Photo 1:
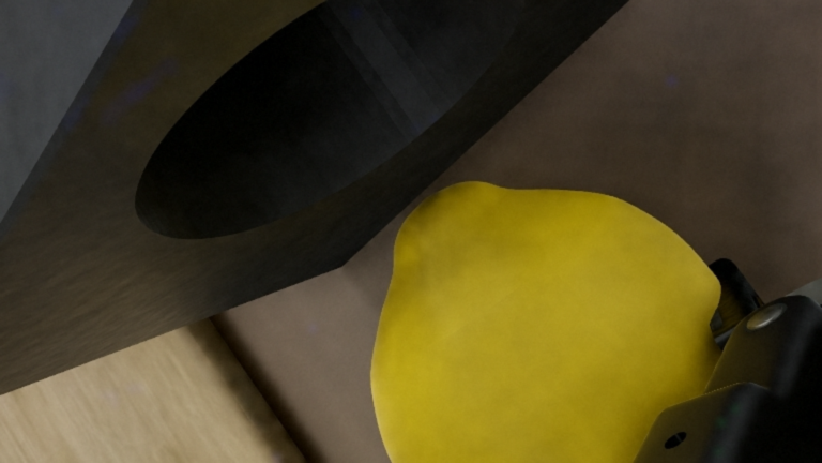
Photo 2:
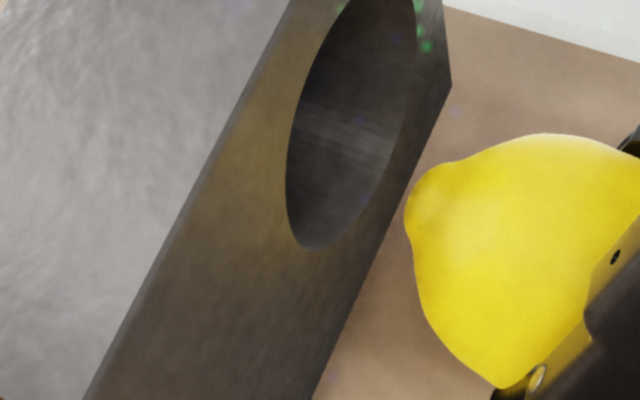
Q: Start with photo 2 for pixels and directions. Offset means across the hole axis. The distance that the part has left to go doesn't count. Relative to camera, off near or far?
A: Far
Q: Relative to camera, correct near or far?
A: Near
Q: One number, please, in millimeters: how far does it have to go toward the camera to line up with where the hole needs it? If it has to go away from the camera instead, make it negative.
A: +13.5 mm
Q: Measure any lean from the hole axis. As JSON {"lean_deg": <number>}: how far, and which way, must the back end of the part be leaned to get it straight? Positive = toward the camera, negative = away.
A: {"lean_deg": 9}
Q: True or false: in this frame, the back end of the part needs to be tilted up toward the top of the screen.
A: True
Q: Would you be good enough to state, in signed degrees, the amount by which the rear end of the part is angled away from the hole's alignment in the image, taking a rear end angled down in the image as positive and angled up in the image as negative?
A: +10°
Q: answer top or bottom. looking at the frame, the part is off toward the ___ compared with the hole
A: bottom
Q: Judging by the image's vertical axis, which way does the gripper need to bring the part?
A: Up
